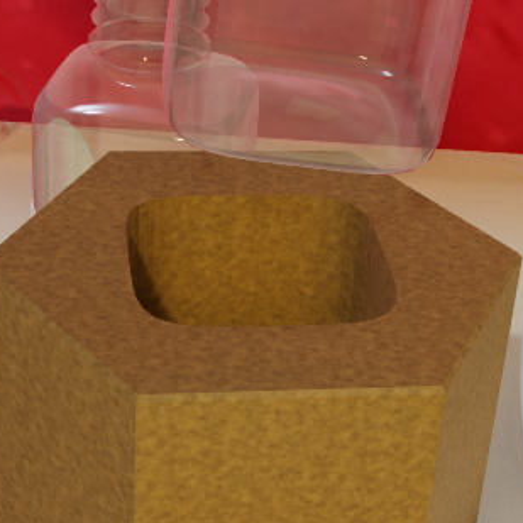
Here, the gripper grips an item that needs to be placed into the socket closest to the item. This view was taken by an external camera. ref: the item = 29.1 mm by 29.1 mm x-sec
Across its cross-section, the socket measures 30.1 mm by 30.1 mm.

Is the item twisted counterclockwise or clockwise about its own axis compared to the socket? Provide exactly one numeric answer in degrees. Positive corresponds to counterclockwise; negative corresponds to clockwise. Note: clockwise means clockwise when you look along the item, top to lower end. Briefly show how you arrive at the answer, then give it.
Across its lower end, its midline runs from [165, 99] to [420, 131]
Matched to the socket, that would run from [165, 104] to [418, 125]
So it's rolled about 6° clockwise
So: -6

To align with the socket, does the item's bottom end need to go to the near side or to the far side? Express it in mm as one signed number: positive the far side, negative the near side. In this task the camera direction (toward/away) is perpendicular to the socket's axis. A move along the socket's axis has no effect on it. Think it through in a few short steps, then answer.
Lower end at [294, 115], socket at [258, 256]
Gap along the axis ≈ 20.3 mm
Pushed straight in, it lands at [282, 278]
Its miss has a component of 20.3 px to the near side
Scale that way ≈ 4.38 px/mm
Offset = 20.3 / 4.38 = 4.6 mm
So: 4.6

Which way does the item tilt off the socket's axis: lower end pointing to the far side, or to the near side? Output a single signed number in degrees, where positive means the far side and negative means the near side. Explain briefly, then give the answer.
Lower end at [294, 115]
10 mm back along its center line: [309, 27]
If it were straight, that would be at [301, 26]
The difference has a component of 0.0 px to the far side
At about 3.66 px/mm, that's 0.0 / 3.66 = 0.0 mm
Its top leans asin(0.0 / 10) = 0° that way
So: 0

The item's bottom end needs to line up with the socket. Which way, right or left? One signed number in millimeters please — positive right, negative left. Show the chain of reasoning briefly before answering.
Lower end at [294, 115], socket at [258, 256]
Gap along the axis ≈ 20.3 mm
Pushed straight in, it lands at [282, 278]
Its miss has a component of 25.1 px right
Scale that way ≈ 8.67 px/mm
Offset = 25.1 / 8.67 = 2.9 mm
So: -2.9

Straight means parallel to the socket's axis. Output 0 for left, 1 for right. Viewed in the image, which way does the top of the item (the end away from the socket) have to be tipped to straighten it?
0

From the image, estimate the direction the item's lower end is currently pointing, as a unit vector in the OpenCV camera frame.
[-0.17, 0.82, 0.55]

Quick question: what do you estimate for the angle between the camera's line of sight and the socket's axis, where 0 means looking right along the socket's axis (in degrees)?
60

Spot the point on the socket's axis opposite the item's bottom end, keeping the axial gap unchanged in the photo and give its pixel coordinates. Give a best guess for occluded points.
[269, 95]
